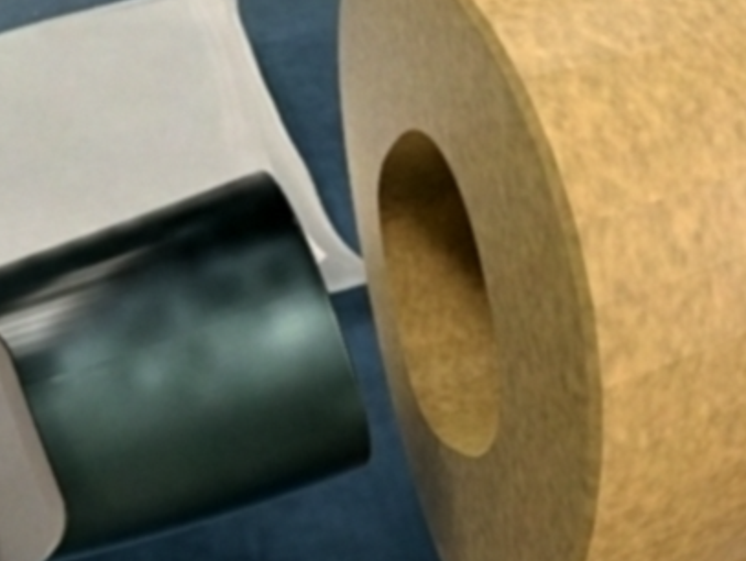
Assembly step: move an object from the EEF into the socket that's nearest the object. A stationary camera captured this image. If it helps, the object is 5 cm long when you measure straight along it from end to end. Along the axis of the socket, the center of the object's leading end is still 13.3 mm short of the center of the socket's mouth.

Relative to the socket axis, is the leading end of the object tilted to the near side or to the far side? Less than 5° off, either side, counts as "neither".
neither
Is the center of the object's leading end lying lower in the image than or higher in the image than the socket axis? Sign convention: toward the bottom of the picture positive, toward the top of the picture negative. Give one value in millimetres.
-0.5
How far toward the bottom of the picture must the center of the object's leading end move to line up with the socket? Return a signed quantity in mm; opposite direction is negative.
+0.5
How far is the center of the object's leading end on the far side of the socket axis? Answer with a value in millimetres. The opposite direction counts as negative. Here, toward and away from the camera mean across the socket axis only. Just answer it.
-0.4
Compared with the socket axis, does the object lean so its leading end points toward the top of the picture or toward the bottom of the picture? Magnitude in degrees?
9° up
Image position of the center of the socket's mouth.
(428,296)
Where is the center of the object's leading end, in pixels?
(308,318)
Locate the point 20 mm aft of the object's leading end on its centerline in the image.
(129,382)
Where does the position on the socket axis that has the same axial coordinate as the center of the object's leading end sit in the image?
(309,323)
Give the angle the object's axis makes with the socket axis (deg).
9
